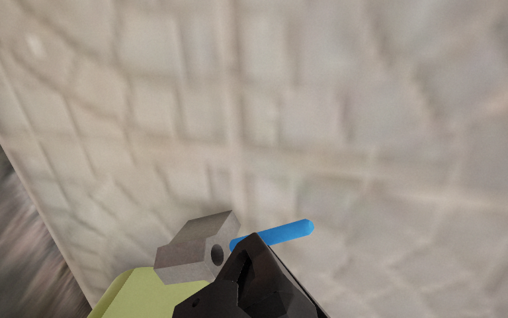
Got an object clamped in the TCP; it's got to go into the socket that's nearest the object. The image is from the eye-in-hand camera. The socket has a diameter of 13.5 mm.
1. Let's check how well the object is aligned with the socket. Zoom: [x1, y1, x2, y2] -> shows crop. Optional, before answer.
[170, 180, 300, 310]
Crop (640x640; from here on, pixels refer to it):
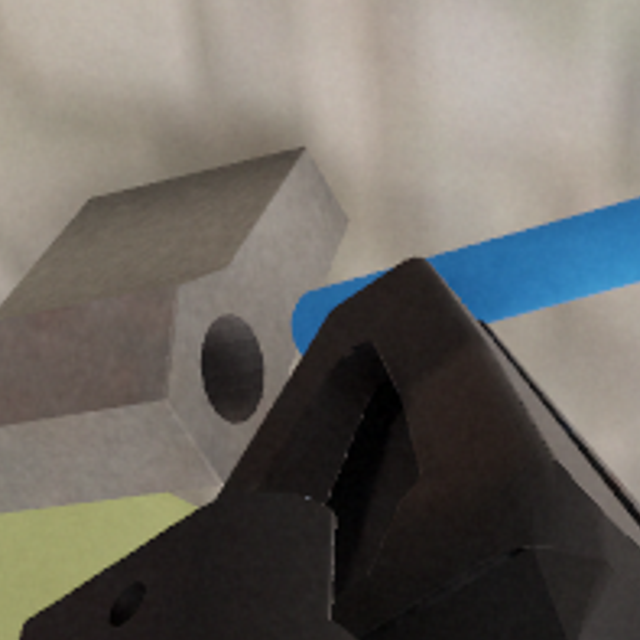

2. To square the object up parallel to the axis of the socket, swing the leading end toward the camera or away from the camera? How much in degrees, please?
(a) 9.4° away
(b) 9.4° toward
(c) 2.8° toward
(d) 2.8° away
b

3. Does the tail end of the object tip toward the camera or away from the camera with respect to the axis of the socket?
Toward

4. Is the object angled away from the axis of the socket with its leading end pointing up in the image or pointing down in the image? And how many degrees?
3.9° down

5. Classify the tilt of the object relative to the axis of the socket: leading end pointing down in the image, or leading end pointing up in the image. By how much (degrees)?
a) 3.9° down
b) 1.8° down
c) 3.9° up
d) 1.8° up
a

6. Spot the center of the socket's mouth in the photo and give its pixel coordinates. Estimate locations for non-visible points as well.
(233, 368)

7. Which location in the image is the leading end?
(314, 330)

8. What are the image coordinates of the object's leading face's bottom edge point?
(321, 369)

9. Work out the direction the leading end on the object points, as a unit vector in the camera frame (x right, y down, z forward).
[-0.75, 0.35, 0.56]

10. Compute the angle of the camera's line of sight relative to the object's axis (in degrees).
47.4

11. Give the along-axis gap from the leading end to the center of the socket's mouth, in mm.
13.2

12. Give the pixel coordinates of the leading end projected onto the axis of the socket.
(318, 353)

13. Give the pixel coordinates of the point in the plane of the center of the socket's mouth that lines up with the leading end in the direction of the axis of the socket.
(229, 345)
